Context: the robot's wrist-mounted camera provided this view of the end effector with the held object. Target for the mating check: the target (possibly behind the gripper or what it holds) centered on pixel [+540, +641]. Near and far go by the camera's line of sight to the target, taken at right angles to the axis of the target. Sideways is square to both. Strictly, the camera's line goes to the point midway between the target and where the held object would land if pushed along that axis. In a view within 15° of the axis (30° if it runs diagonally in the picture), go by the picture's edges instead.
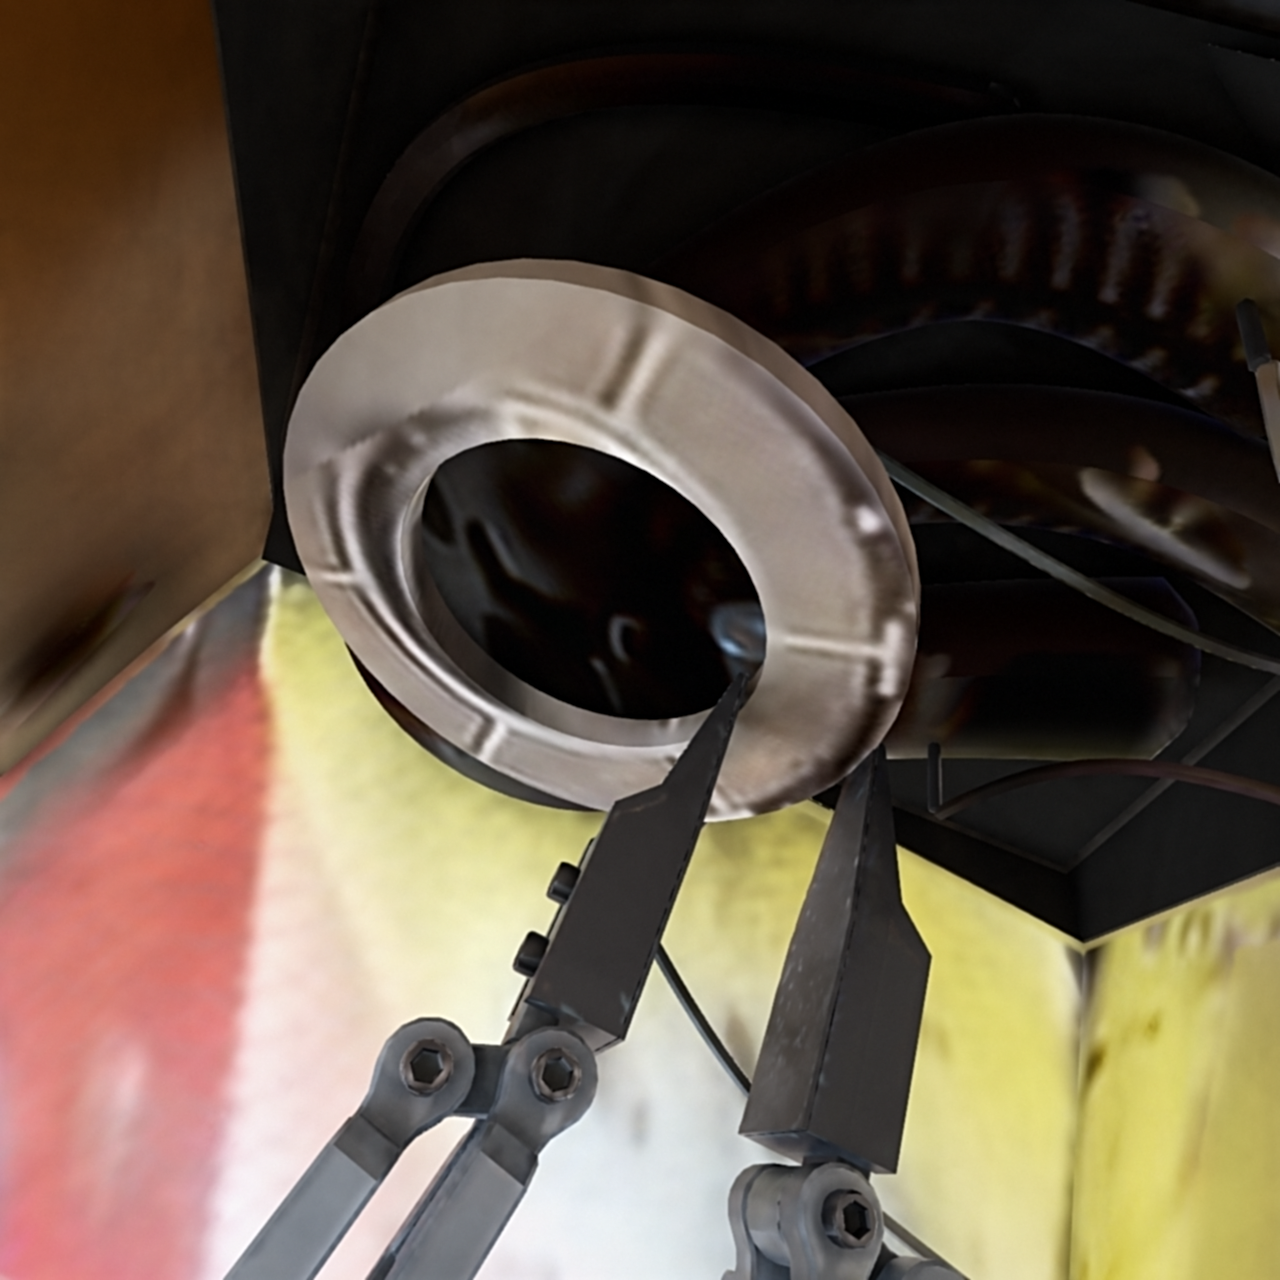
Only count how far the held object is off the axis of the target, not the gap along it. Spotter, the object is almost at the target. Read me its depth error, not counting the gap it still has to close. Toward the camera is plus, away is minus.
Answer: +25.1 mm

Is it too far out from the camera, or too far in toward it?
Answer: Too far in toward the camera, 25.1 mm.

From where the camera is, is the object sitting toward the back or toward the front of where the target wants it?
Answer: front

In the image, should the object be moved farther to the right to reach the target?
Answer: No

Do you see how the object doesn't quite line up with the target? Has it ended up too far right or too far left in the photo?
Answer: It's ended up too far right.

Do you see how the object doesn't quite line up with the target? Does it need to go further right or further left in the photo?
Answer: It needs to go further left.

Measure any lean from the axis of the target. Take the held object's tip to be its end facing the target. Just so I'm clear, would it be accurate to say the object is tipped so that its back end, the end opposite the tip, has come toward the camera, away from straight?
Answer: No
